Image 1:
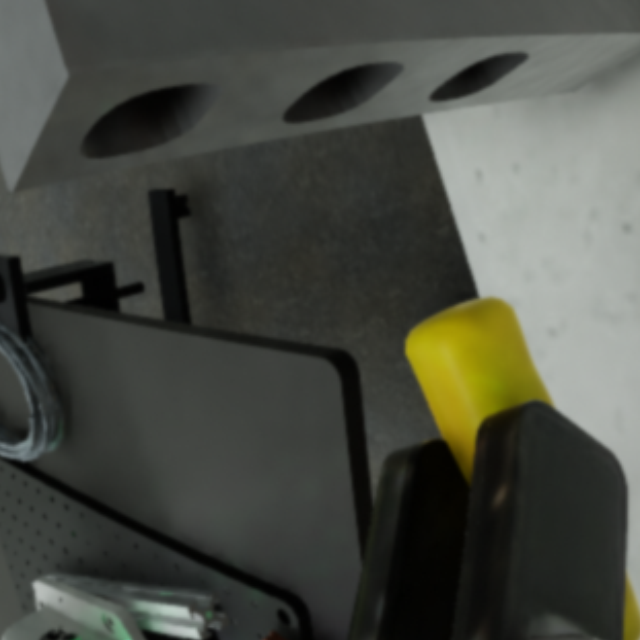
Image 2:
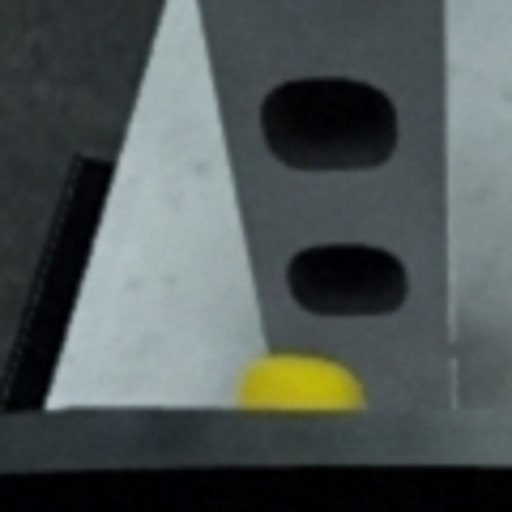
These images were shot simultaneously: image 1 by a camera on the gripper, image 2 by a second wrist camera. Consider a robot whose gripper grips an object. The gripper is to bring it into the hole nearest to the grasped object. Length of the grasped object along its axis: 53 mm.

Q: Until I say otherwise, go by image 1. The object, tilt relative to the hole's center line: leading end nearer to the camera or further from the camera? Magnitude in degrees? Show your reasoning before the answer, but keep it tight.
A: If it were straight, the object would be seen about 89° from end-on
It's seen about 94° from end-on
Its back end leans 94 - 89 = 5° further from the camera, so its leading end points nearer to the camera
So: Nearer, 5 degrees
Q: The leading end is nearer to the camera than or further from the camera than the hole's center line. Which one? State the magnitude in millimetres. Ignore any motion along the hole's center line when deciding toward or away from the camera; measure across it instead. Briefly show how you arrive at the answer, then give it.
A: Image 1: leading end at [449, 309], hole at [343, 93]
Image 2: leading end at [305, 376], hole at [328, 128]
Let g be the gap along the axis, d the offset away from image 1's camera, and s the offset to the right in image 1
s ≈ 0.9 mm
In image 1 it looks 29.3 mm out along the axis: 0.95 g + 0.31 d = 29.3
In image 2 it looks -1.5 mm across the axis (right is positive): -0.63 d + 0.77 s = -1.5
Solving: g = 29.7 mm, d = 3.5 mm
So: Further, 3.5 mm
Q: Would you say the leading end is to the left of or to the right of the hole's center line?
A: Right
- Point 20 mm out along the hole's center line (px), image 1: [409, 238]
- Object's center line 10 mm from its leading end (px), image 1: [482, 382]
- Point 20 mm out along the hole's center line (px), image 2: [324, 279]
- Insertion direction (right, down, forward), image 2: [0.04, -0.90, 0.44]
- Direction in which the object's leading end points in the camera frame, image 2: [0.10, -0.92, 0.38]
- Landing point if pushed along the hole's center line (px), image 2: [314, 148]
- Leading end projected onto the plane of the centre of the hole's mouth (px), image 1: [353, 98]
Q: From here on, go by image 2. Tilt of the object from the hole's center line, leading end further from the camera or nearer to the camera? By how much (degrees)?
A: Nearer, 4 degrees
